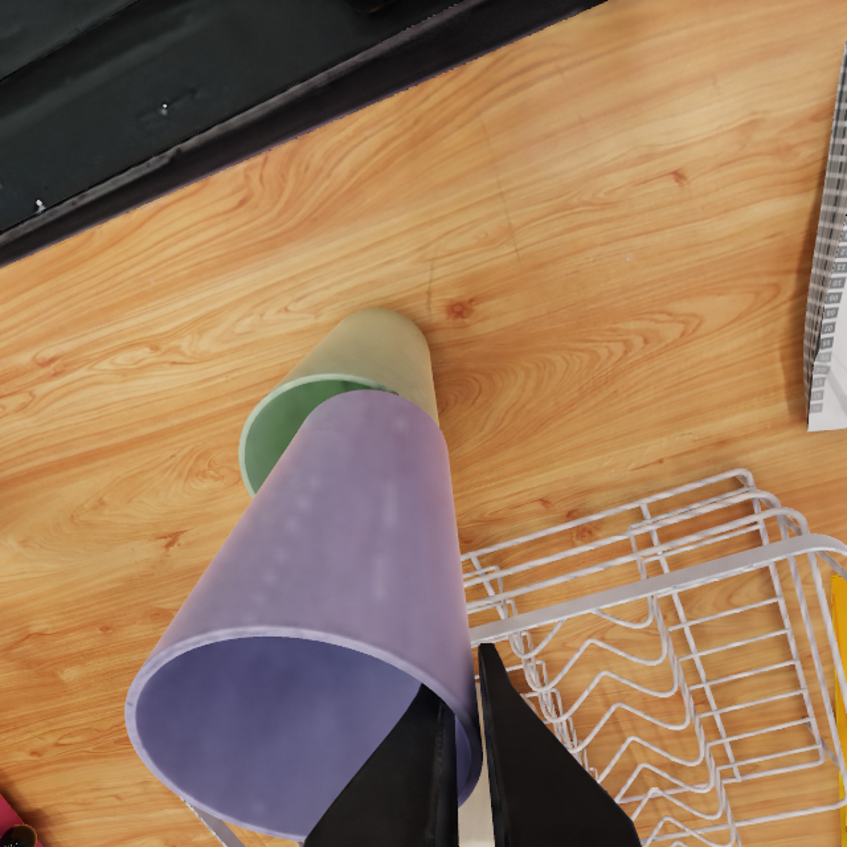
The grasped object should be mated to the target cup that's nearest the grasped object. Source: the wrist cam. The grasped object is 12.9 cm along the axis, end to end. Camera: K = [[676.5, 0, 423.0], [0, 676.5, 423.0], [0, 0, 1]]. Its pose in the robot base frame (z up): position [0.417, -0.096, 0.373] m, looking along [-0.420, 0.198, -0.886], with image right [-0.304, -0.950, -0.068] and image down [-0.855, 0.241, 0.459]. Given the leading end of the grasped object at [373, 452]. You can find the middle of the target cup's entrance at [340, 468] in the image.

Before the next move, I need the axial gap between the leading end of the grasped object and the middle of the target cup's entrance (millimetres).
7.9 mm
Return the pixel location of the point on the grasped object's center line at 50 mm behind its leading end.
[354, 535]
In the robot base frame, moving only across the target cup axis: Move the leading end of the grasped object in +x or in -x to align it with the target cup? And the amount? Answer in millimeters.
-x, 7.5 mm
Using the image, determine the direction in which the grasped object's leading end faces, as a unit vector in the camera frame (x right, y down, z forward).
[0.07, -0.53, 0.84]
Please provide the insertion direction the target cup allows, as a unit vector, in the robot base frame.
[0.00, 0.00, -1.00]
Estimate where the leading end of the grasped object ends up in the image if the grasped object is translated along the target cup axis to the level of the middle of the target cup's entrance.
[375, 443]
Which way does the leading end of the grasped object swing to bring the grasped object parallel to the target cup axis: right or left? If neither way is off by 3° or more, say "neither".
neither
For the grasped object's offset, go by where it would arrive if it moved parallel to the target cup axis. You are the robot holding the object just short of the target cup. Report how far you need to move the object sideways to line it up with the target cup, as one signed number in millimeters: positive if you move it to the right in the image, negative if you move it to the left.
-11.1 mm
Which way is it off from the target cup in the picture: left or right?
Right
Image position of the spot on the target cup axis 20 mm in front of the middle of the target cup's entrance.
[331, 494]
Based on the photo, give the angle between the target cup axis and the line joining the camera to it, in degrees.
33°
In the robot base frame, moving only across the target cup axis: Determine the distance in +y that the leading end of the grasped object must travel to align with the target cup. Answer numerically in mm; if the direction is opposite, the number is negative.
18.8
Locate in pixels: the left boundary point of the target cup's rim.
[245, 440]
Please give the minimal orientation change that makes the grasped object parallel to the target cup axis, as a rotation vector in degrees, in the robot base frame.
[1, 5, 0]
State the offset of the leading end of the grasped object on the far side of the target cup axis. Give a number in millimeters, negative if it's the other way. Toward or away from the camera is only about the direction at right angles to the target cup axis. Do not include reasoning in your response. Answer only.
-16.9
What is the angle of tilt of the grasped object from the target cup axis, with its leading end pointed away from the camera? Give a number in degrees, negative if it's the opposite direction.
-5
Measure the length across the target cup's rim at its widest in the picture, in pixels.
194 px
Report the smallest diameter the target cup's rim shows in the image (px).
162 px
